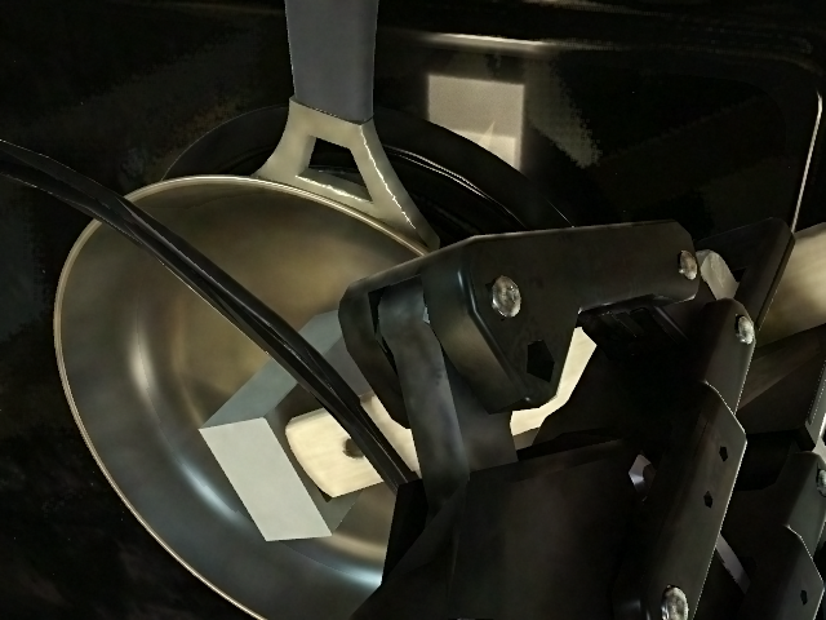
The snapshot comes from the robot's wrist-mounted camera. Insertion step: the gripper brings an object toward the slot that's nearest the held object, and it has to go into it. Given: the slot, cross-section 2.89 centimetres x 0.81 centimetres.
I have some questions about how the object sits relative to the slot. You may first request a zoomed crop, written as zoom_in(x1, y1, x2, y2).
zoom_in(210, 370, 380, 540)
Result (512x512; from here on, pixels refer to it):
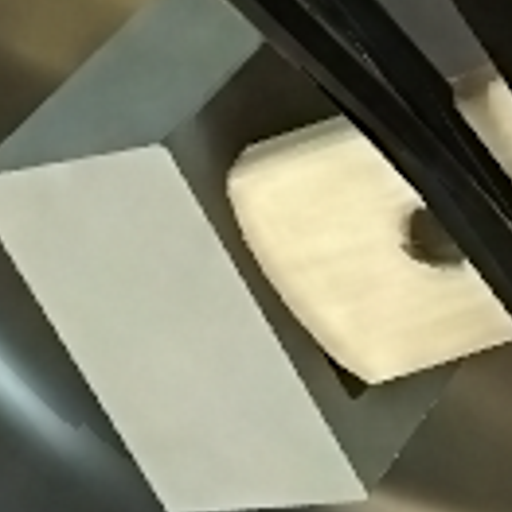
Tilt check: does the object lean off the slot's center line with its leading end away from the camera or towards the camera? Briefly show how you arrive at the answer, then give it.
If it were straight, the object would be seen about 48° from end-on
It's seen about 51° from end-on
Its rear end leans 51 - 48 = 3° away from the camera, so its leading end points towards the camera
Answer: towards
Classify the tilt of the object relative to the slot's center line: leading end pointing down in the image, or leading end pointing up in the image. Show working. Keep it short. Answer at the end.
Leading end at (283, 275)
10 mm back along its center line: (358, 247)
If it were straight, that would be at (359, 264)
The difference has a component of 16.3 px up in the image
At about 10.25 px/mm, that's 16.3 / 10.25 = 1.6 mm
Its rear end leans asin(1.6 / 10) = 9° that way, so its leading end points down in the image
Answer: down
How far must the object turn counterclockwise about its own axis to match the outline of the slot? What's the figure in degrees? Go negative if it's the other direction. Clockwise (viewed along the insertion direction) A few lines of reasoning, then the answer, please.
Across its leading end, its midline runs from (229, 195) to (336, 352)
Matched to the slot, that would run from (228, 196) to (337, 351)
So it's rolled about 1° clockwise
Answer: 1
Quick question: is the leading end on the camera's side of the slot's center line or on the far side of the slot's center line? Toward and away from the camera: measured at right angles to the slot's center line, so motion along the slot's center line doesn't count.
camera's side
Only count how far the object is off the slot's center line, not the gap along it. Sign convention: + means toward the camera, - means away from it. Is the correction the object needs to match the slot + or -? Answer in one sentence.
The correction is -.
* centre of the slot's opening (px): (308, 269)
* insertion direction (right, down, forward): [-0.81, 0.20, 0.55]
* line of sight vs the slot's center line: 49°
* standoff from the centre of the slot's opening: 0.6 mm
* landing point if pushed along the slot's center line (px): (278, 275)
